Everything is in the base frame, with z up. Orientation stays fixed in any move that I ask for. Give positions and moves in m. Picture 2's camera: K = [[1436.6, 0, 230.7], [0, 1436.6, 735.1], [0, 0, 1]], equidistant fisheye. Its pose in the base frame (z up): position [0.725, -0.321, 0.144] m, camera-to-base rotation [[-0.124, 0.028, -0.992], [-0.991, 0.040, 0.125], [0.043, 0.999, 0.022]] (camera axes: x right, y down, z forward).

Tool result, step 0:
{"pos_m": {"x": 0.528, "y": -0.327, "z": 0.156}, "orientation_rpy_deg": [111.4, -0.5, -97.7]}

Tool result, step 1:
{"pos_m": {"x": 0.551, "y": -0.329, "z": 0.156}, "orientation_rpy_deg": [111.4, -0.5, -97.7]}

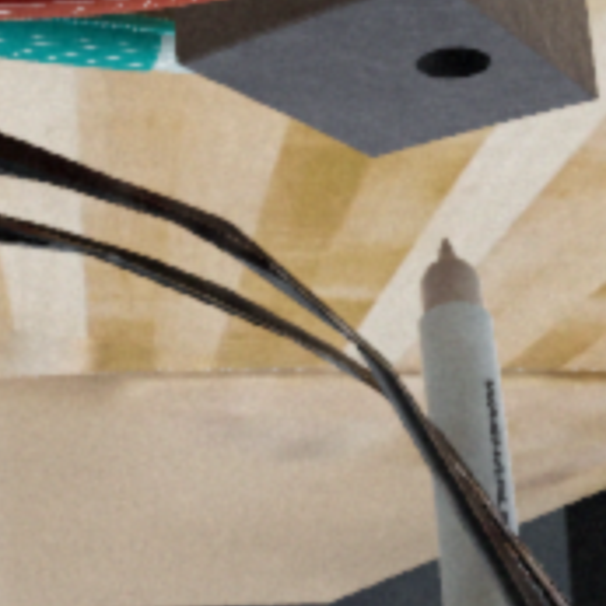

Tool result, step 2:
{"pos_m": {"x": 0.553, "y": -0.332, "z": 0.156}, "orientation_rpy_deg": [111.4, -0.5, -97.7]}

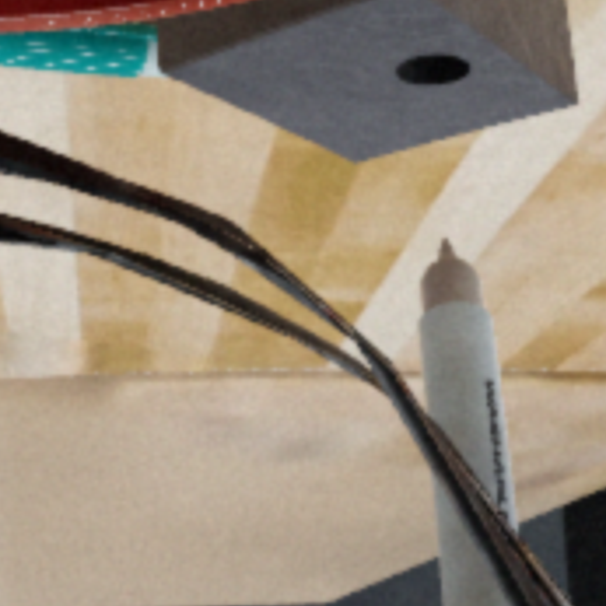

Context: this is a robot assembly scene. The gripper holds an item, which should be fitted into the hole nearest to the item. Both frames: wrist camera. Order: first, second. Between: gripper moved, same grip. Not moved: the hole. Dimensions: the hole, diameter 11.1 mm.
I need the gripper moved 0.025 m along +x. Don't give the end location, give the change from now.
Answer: {"x": 0.025, "y": 0.000, "z": 0.000}

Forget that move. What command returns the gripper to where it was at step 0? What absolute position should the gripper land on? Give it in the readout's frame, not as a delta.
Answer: {"x": 0.528, "y": -0.327, "z": 0.156}
